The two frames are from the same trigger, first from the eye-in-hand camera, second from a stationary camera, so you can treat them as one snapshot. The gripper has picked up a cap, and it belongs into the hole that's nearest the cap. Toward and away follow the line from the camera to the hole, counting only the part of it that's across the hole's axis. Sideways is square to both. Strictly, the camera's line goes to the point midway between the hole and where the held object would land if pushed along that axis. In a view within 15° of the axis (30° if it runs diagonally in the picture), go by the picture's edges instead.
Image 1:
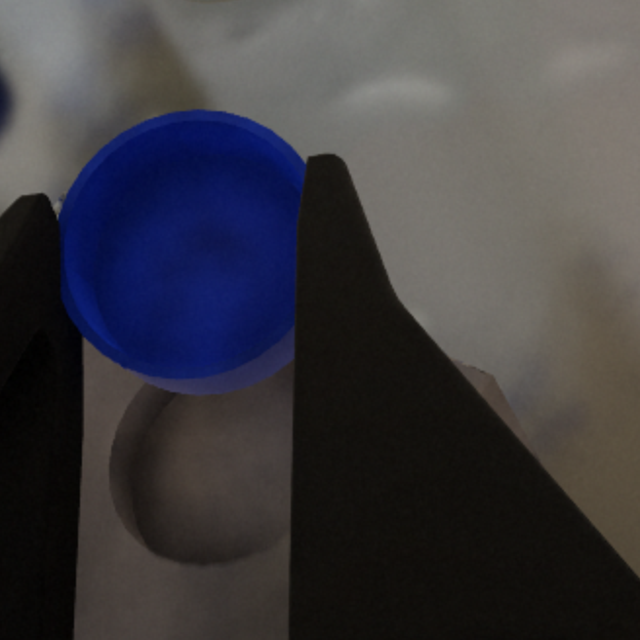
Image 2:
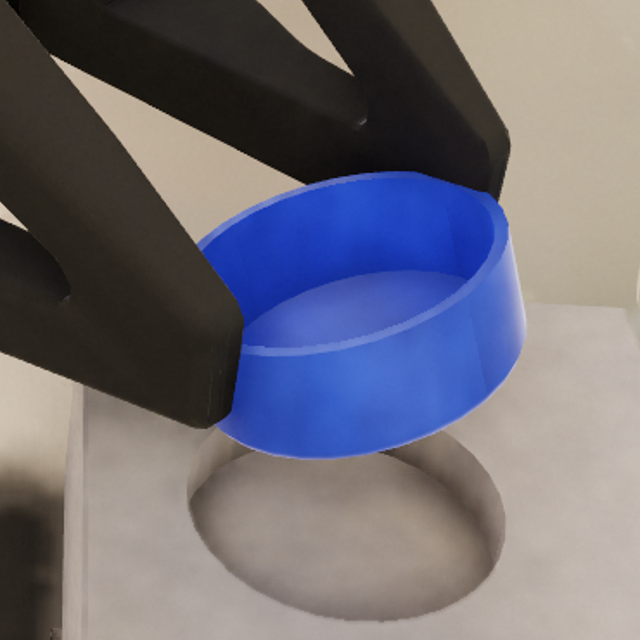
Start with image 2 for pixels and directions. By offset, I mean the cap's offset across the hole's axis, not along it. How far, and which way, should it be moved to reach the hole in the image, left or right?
0.9 mm right

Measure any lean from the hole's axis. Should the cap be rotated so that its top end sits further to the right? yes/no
yes

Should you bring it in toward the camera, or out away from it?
Out away from it

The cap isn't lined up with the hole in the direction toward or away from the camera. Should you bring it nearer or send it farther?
Farther

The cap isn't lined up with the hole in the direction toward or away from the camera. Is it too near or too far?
Too near

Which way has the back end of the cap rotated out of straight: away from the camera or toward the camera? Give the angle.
Away from the camera, 3.2°

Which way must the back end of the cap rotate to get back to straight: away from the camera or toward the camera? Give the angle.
Toward the camera, 3.2°
